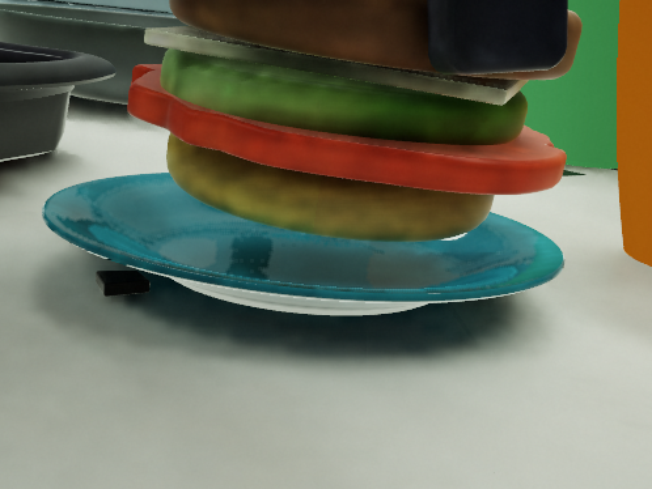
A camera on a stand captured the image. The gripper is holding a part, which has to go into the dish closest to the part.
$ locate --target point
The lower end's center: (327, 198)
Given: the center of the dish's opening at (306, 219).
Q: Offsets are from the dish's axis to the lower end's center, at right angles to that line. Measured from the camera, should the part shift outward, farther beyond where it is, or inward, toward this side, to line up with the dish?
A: Outward
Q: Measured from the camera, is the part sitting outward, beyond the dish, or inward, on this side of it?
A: Inward
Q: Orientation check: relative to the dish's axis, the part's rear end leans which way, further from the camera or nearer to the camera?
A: nearer
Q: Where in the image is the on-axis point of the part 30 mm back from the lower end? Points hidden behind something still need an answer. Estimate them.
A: (352, 39)
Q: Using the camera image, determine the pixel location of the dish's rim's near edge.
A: (297, 281)
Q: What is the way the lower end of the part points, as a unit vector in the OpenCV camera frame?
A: [-0.15, 0.92, 0.36]
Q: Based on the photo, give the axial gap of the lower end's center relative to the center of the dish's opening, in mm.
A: 4.8 mm
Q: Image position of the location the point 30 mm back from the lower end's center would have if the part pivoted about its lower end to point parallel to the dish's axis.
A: (344, 37)
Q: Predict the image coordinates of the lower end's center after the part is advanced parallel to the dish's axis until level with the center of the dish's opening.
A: (325, 223)
